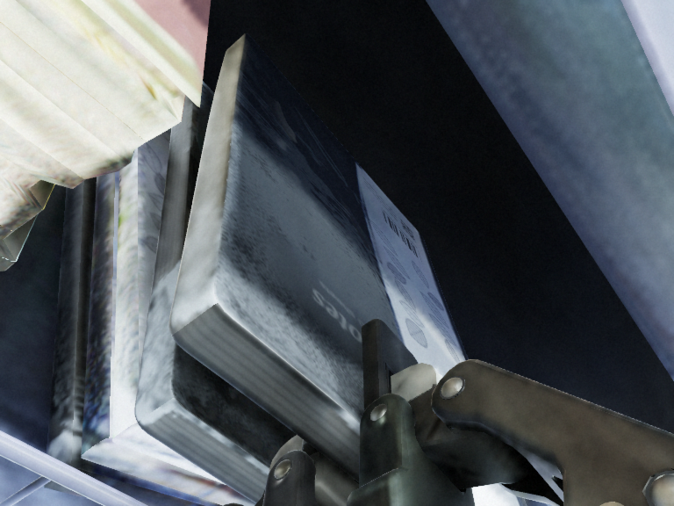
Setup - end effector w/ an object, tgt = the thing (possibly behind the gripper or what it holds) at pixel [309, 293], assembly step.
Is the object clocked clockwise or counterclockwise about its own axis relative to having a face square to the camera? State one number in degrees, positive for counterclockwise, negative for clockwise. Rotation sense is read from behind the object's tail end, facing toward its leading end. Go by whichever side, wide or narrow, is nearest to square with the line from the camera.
31
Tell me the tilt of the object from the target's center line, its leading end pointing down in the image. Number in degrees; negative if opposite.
0
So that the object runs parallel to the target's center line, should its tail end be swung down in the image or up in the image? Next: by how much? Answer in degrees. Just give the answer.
0°
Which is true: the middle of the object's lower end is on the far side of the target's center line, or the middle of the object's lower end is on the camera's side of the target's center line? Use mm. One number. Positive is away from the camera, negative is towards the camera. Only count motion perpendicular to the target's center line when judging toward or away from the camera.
-23.8
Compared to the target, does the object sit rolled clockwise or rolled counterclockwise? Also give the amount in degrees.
clockwise, 6°
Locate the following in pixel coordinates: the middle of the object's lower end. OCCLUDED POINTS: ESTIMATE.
[341, 273]
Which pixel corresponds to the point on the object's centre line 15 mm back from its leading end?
[373, 251]
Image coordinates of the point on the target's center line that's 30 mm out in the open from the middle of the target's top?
[365, 254]
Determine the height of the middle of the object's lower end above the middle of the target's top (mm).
23.8 mm
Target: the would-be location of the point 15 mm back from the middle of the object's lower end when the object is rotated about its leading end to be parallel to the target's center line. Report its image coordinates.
[373, 252]
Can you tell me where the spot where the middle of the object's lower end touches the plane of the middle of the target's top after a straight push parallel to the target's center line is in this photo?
[293, 307]
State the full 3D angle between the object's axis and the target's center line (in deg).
0°
